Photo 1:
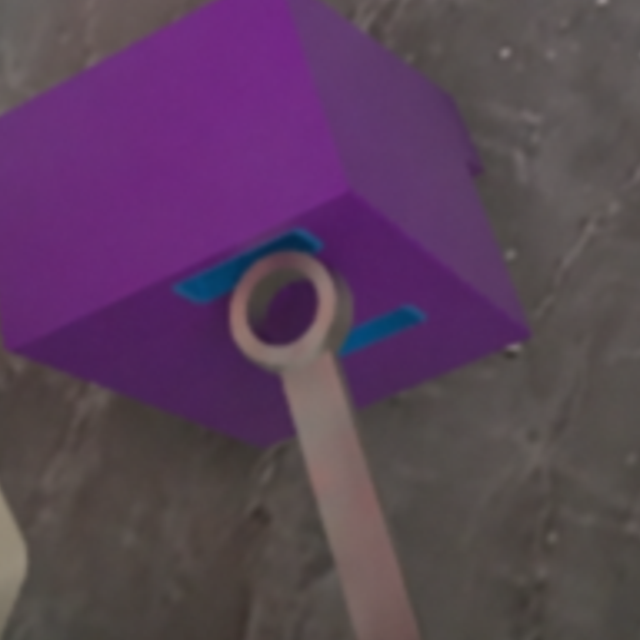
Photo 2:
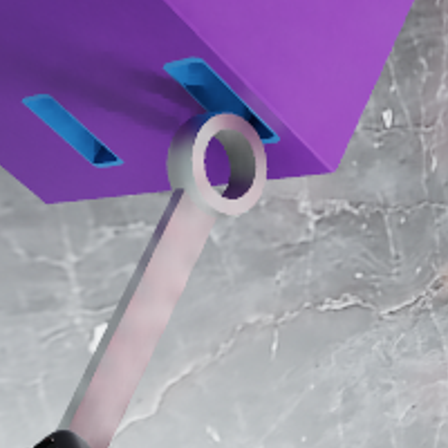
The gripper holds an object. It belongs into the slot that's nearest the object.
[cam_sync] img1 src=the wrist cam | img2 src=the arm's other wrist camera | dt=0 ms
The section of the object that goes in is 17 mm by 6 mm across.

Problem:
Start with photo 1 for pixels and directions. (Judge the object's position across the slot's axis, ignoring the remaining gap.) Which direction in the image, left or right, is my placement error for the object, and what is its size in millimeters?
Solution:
Right, 3.9 mm
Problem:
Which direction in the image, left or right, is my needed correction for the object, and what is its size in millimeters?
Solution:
Left, 3.9 mm
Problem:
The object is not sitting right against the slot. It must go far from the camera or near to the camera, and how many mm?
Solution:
Far from the camera, by 1.7 mm.
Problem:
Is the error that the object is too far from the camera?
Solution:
No
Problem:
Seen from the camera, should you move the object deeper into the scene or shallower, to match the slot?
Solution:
Deeper
